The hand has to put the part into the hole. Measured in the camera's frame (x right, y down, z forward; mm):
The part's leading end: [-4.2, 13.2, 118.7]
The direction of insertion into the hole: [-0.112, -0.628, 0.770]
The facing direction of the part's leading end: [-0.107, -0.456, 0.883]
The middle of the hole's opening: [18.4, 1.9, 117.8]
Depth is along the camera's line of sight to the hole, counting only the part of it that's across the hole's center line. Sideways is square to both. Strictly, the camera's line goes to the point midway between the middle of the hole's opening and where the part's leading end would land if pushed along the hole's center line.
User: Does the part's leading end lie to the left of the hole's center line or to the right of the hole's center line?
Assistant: Left

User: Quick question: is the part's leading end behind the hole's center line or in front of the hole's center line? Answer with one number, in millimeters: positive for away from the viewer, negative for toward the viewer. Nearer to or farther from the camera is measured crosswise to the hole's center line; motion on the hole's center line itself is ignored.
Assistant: 4

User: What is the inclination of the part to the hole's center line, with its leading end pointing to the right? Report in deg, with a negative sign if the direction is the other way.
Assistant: -2

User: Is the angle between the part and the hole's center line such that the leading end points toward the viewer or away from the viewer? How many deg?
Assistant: Away, 12°
